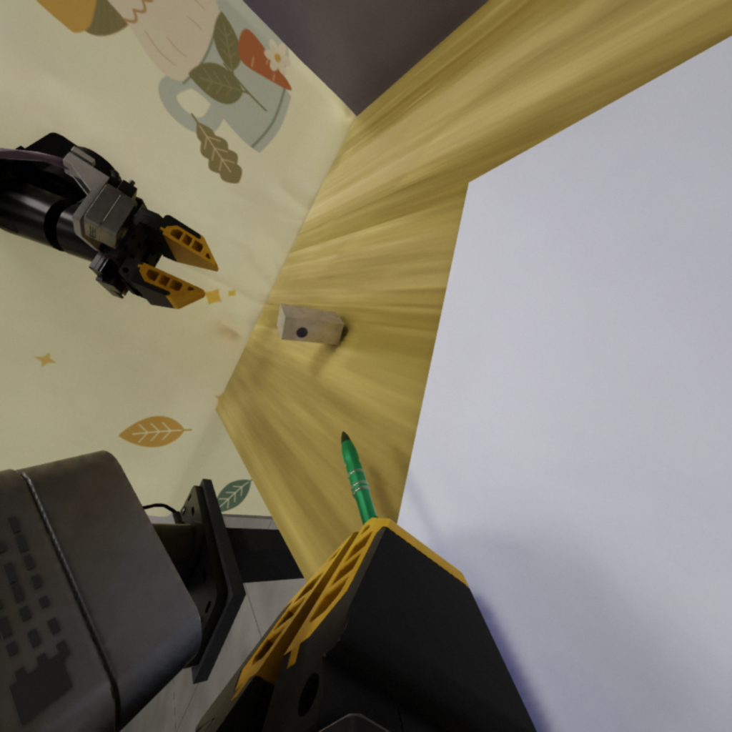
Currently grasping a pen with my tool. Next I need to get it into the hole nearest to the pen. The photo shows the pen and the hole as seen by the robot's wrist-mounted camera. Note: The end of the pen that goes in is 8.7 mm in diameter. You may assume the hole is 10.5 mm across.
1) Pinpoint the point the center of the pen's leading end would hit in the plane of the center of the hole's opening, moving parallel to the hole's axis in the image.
(303, 337)
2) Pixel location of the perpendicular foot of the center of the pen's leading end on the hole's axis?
(342, 426)
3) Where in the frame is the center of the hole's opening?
(302, 332)
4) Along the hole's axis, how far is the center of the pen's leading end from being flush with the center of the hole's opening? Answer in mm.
122.7 mm
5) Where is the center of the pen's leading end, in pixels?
(343, 432)
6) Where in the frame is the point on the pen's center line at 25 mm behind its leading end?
(353, 466)
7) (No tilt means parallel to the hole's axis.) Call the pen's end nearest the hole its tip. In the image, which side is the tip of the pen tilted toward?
Right
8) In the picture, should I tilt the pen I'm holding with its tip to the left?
Yes
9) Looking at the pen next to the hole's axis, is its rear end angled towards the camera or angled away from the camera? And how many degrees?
0°
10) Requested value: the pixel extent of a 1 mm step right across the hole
1.1
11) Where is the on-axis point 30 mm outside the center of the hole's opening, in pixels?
(309, 349)
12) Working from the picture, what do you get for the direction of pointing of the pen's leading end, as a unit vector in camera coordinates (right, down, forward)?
[-0.29, -0.57, 0.77]
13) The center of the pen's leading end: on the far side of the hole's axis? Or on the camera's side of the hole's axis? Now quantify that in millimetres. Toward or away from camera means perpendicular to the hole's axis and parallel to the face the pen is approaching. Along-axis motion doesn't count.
4.9 mm to the far side
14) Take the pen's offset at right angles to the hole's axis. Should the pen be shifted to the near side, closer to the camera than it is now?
Yes
